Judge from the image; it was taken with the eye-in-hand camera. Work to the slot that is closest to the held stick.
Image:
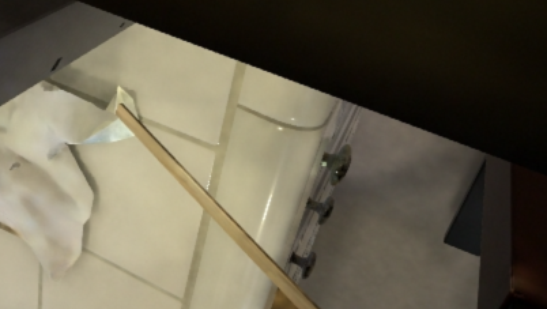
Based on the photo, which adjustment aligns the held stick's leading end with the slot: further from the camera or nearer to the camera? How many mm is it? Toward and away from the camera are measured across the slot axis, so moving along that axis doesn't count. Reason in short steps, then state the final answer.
Leading end at [118, 107], slot at [56, 64]
Gap along the axis ≈ 26.3 mm
Pushed straight in, it lands at [62, 54]
Its miss has a component of 2.6 px nearer to the camera
Scale that way ≈ 0.74 px/mm
Offset = 2.6 / 0.74 = 3.5 mm
=> 3.5 mm further
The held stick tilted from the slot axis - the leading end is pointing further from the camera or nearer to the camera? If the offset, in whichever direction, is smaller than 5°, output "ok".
further
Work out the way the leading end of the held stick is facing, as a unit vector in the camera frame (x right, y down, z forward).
[-0.65, -0.65, 0.40]
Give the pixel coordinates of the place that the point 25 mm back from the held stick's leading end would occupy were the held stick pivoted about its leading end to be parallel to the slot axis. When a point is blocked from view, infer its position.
[172, 159]
